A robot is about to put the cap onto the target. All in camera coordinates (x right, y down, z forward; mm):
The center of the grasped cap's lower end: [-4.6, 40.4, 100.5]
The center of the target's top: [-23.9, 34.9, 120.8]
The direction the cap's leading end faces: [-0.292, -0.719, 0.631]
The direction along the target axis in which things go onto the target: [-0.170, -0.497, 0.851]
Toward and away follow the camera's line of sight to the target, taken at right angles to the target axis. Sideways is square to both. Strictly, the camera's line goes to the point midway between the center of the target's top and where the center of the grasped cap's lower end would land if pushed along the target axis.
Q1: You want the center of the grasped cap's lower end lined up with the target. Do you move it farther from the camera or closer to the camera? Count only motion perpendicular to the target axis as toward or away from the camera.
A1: farther
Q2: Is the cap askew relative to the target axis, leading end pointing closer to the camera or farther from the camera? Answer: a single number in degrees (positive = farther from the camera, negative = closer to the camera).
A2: -17.7
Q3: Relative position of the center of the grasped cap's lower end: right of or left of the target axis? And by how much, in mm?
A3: 15.5 mm right
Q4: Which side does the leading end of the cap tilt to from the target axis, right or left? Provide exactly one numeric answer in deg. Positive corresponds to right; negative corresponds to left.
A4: -7.8
